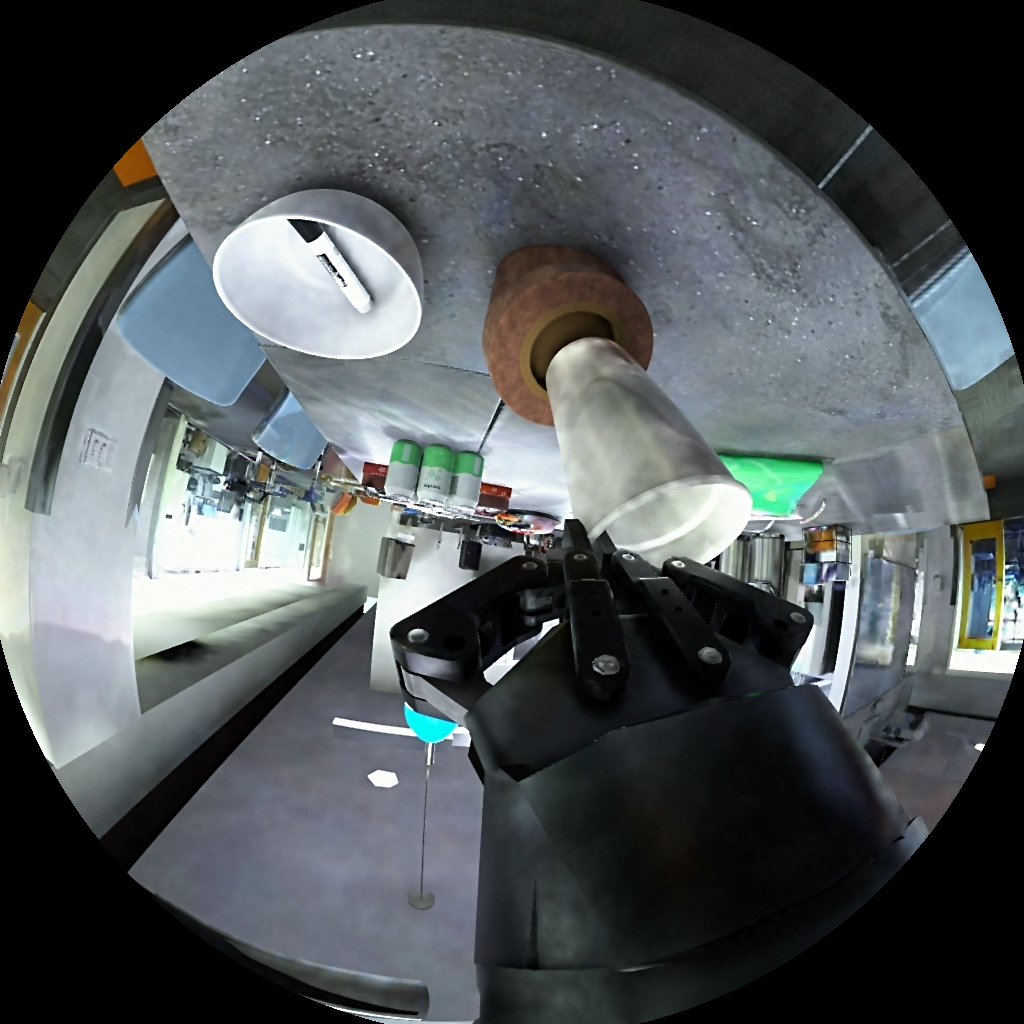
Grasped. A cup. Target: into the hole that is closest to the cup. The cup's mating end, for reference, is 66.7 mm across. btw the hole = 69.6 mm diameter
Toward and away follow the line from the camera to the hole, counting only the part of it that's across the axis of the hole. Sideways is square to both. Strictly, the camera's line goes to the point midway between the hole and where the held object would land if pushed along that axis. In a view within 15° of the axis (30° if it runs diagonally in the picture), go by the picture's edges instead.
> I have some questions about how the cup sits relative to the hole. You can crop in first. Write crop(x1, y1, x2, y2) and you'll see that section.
crop(450, 220, 800, 570)
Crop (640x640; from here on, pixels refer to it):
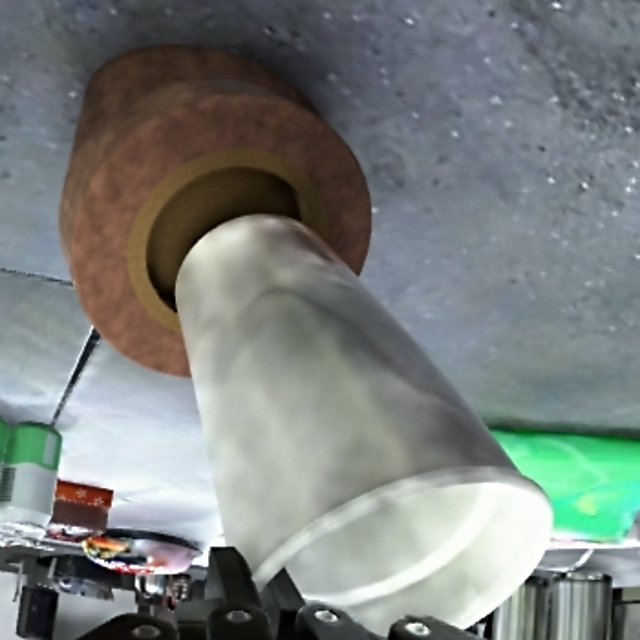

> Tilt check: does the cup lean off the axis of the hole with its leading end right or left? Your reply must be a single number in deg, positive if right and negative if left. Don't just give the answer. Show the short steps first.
Leading end at (253, 283)
50 mm back along its center line: (293, 358)
If it were straight, that would be at (306, 350)
The difference has a component of 15.0 px left
At about 2.82 px/mm, that's 15.0 / 2.82 = 5.3 mm
Its rear end leans asin(5.3 / 50) = 6° that way, so its leading end points right
=> 6

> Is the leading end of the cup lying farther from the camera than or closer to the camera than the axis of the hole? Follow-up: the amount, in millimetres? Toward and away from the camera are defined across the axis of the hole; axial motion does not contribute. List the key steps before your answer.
Leading end at (253, 283), hole at (232, 249)
Gap along the axis ≈ 3.4 mm
Pushed straight in, it lands at (250, 279)
Its miss has a component of 35.1 px farther from the camera
Scale that way ≈ 2.08 px/mm
Offset = 35.1 / 2.08 = 16.9 mm
=> 16.9 mm farther

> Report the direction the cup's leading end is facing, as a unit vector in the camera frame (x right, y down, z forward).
[-0.13, -0.79, 0.61]
